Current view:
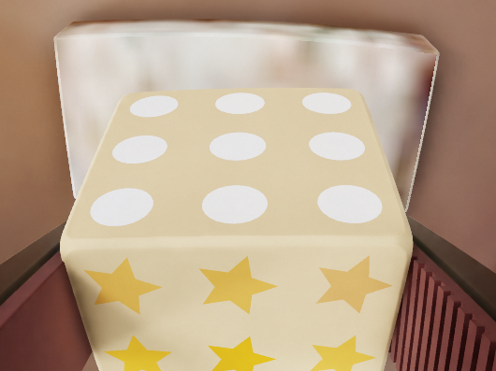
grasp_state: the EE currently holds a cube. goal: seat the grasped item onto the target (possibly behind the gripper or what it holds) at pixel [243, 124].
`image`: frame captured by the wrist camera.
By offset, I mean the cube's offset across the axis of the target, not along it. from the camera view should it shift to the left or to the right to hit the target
to the left

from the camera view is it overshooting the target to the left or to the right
to the right

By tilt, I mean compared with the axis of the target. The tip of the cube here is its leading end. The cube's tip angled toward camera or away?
toward

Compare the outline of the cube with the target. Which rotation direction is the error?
Counterclockwise

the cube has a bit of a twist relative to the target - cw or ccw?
ccw
